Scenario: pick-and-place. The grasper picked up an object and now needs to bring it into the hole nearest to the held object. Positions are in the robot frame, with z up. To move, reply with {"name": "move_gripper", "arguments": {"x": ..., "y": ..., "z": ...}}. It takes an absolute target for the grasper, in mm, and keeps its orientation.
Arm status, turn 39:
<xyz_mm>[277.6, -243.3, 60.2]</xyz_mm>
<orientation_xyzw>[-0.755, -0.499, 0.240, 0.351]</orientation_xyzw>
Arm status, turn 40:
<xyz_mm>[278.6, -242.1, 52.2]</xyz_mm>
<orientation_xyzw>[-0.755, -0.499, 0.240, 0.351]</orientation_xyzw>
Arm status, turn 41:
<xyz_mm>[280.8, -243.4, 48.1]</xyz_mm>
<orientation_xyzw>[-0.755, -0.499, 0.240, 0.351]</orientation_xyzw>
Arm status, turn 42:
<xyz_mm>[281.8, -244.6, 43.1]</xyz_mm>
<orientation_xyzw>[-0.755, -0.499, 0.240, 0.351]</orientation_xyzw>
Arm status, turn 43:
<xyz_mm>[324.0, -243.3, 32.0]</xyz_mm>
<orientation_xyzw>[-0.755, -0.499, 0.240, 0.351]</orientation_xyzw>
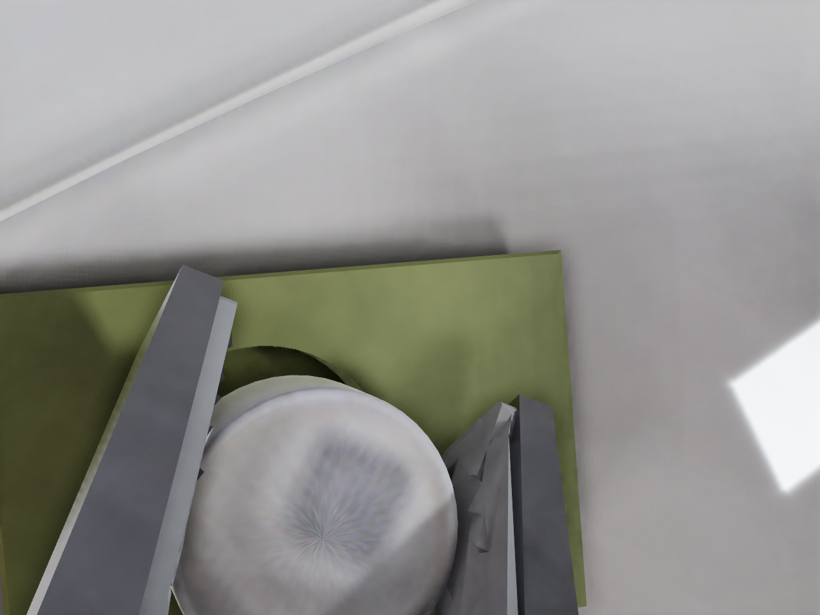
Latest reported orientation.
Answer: [-0.755, -0.499, 0.240, 0.351]
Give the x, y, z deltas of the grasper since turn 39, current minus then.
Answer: [46.4, 0.0, -28.2]
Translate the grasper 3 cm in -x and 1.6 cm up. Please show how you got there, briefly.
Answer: Now at [324.0, -243.3, 32.0]
Move by [-30.0, 0.0, 16.0]
x: 324.0 - 30.0 = 294.0
y: -243.3 + 0.0 = -243.3
z: 32.0 + 16.0 = 48.0
Answer: {"name": "move_gripper", "arguments": {"x": 294.0, "y": -243.3, "z": 48.0}}
